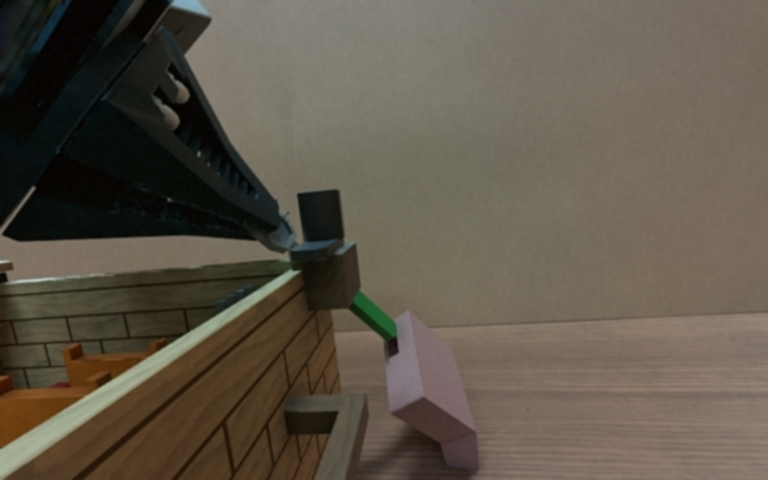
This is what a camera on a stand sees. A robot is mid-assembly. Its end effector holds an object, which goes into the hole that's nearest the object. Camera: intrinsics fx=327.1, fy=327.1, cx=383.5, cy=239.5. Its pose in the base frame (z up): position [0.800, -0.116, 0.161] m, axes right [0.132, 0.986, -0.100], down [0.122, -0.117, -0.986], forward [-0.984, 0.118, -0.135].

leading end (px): [393, 333]
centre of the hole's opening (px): [393, 345]
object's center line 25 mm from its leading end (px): [365, 309]
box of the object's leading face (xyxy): [388, 325, 397, 342]
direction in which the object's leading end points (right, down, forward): [0.64, 0.66, 0.40]
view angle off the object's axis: 54°
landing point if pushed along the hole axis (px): [396, 336]
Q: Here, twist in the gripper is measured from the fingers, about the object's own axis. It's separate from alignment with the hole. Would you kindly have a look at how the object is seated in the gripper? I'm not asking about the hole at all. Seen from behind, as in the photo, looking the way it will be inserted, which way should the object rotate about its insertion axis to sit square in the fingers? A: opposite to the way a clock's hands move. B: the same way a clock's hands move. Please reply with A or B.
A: A
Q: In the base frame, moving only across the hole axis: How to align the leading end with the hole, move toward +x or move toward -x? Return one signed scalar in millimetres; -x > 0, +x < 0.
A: -3
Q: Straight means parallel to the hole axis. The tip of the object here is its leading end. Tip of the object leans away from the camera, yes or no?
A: No
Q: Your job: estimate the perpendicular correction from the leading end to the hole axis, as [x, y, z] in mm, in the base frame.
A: [3.2, -3.3, -4.1]
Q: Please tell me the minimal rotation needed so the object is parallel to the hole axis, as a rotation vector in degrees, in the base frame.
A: [2, 4, 3]
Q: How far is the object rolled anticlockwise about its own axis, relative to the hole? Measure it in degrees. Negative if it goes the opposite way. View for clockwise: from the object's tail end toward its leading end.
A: -6
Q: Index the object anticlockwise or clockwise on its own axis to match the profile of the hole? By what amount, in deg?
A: anticlockwise, 6°
